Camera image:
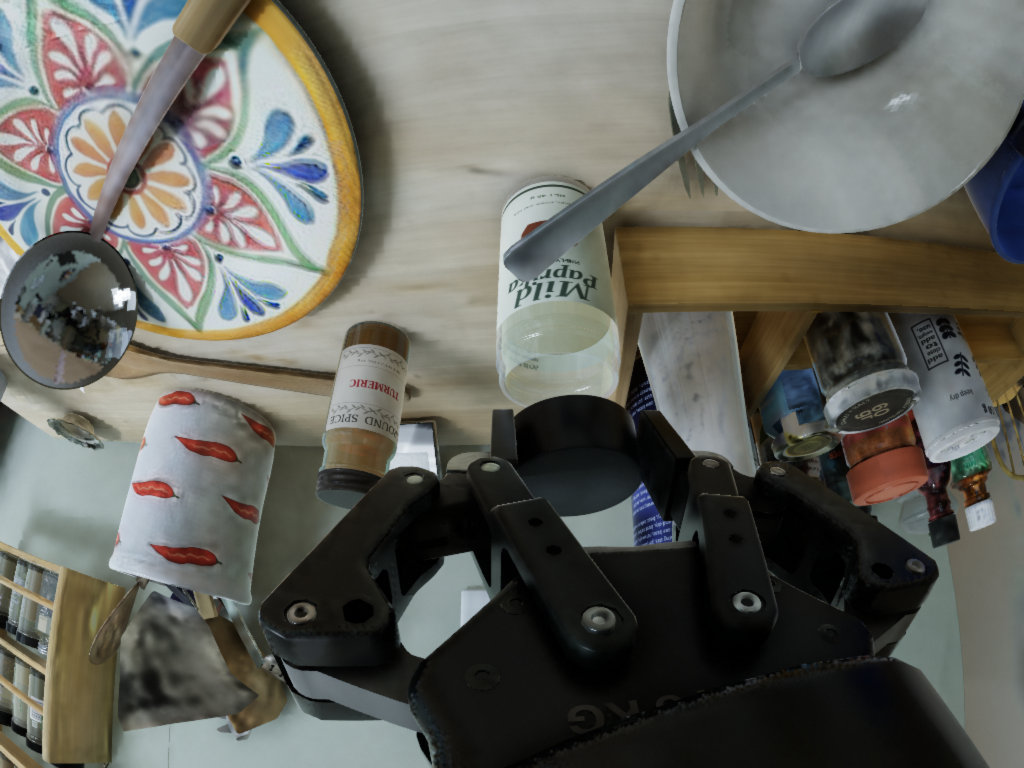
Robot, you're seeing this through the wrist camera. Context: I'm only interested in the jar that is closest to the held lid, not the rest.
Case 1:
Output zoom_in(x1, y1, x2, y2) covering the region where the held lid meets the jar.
zoom_in(440, 250, 710, 520)
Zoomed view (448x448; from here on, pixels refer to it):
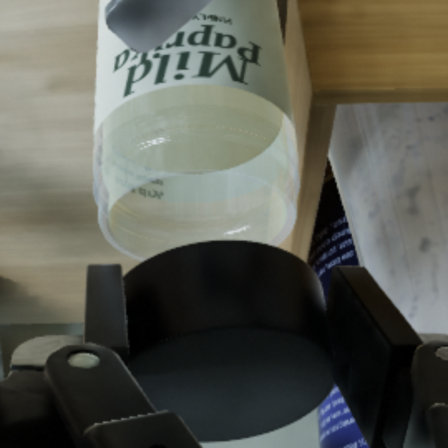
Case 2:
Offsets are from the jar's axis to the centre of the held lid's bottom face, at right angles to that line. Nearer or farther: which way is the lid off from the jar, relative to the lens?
Farther
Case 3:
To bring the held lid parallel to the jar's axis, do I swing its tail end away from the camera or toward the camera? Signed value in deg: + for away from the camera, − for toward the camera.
11.4
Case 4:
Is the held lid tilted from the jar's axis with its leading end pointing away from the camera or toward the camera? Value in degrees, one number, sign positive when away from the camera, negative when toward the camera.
11.4
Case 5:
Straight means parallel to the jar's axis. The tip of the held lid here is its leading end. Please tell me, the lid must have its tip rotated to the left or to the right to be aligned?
To the right.
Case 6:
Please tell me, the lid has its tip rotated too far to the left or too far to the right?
Too far to the left.
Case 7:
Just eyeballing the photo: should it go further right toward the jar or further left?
It should go further left.
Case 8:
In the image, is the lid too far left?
No
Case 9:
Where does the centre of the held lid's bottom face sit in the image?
[214, 310]
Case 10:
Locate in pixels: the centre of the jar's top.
[198, 224]
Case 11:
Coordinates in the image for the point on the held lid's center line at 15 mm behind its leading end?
[221, 367]
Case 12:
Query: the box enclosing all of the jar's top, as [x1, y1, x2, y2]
[97, 168, 298, 269]
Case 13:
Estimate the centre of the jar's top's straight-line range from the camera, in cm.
17.8 cm
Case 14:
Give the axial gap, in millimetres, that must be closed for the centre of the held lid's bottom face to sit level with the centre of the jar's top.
15.7 mm
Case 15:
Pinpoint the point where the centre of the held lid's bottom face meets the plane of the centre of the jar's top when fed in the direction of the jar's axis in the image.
[211, 248]
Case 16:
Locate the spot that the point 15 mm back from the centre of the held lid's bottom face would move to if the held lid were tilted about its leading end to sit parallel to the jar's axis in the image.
[216, 374]
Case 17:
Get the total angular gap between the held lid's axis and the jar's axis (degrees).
12.0
